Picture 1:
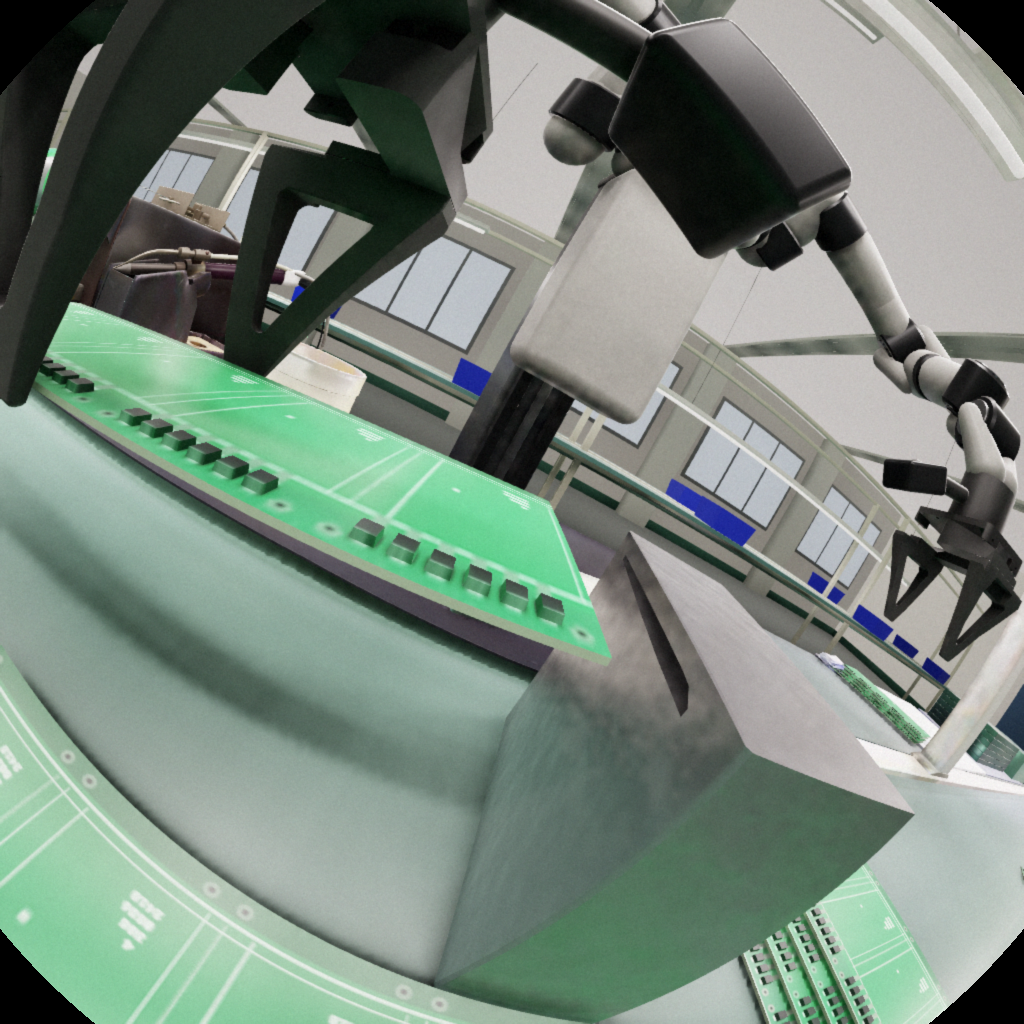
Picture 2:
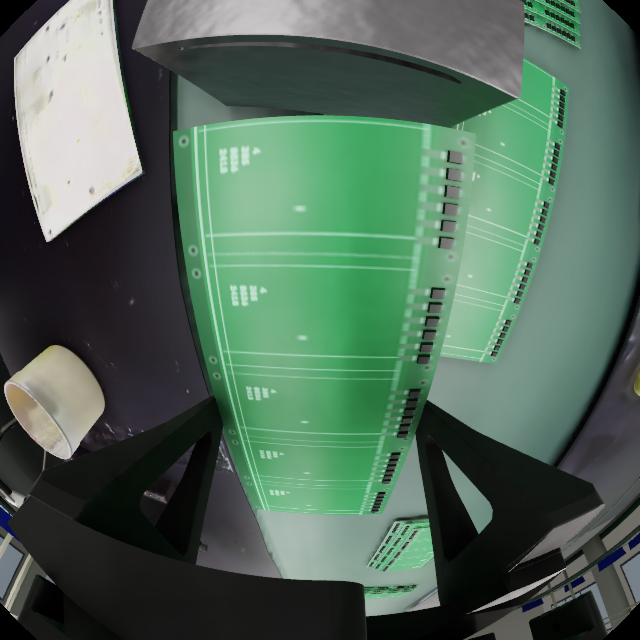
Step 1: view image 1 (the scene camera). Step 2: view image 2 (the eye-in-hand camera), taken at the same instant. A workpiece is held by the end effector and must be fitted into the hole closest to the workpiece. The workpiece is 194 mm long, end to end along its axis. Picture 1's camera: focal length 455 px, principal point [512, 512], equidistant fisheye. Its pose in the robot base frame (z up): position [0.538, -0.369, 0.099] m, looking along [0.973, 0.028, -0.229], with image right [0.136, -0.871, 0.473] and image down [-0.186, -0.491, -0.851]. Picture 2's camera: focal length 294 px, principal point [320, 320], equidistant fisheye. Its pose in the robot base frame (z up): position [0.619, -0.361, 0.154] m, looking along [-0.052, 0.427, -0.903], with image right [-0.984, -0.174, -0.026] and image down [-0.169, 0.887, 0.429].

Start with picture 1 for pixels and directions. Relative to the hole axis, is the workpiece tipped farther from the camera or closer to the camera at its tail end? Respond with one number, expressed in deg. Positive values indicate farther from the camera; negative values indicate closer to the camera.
-8.2

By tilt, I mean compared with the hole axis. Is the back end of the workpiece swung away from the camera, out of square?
No
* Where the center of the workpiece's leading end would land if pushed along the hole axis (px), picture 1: [659, 600]
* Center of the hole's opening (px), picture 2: [315, 47]
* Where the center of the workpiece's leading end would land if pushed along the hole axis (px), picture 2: [337, 43]
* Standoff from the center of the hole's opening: 22.0 mm
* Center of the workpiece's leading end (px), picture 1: [566, 548]
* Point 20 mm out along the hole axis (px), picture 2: [302, 110]
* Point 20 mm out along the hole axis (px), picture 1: [565, 563]
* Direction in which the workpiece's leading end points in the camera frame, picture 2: [0.01, -0.87, -0.49]
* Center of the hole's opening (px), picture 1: [643, 607]

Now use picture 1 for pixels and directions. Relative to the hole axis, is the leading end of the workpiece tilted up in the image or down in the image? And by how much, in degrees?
Up, 5.9°
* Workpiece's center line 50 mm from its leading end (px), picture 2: [319, 298]
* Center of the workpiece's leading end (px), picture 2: [321, 116]

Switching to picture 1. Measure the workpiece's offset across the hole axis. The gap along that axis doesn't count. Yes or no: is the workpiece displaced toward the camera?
Yes

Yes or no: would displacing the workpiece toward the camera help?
No

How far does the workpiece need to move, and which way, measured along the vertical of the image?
2.7 mm toward the bottom

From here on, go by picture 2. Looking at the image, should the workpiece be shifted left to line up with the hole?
Yes
